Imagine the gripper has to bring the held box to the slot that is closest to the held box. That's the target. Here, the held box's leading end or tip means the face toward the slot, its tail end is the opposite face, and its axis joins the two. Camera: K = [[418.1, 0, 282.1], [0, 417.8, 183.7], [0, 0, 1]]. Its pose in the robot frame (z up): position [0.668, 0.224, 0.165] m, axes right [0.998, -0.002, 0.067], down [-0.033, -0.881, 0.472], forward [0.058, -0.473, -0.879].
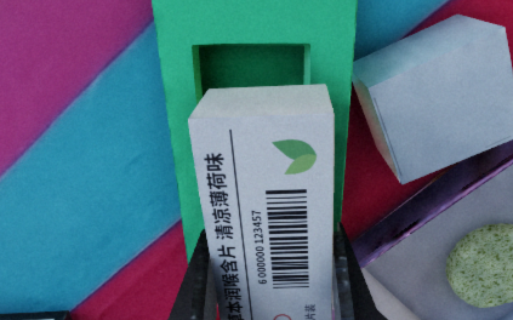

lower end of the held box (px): (274, 199)
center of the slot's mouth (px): (255, 161)
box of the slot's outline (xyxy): [190, 42, 311, 255]
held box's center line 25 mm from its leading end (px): (270, 245)
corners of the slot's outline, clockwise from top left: (190, 44), (311, 42), (305, 251), (211, 255)
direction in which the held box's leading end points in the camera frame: [0.03, -0.47, 0.88]
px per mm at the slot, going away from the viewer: 2.8
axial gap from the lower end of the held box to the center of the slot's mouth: 8.6 mm
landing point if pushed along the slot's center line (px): (273, 186)
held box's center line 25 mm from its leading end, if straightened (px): (279, 245)
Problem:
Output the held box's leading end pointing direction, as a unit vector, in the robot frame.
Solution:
[0.09, -0.01, -1.00]
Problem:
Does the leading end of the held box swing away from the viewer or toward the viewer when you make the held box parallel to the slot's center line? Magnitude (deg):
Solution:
0°
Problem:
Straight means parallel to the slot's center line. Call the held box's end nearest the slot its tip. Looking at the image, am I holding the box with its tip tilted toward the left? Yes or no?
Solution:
No
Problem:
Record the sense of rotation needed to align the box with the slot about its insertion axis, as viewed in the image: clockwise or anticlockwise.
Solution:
clockwise
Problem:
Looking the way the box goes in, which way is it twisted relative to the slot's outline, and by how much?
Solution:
Counterclockwise, 3°
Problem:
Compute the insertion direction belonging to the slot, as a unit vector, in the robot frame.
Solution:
[0.00, 0.00, -1.00]
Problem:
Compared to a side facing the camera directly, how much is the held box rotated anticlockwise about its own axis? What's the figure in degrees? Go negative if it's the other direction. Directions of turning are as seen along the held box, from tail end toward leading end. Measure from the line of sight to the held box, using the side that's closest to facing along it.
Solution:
8
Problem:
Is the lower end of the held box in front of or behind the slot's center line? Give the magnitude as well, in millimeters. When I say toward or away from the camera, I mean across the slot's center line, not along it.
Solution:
behind, 9.6 mm
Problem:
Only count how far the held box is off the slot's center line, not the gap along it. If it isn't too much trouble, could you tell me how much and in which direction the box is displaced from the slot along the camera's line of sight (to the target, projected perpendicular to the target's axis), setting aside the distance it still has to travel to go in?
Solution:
9.6 mm away from the camera
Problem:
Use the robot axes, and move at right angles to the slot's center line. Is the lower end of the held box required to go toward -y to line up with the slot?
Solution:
no
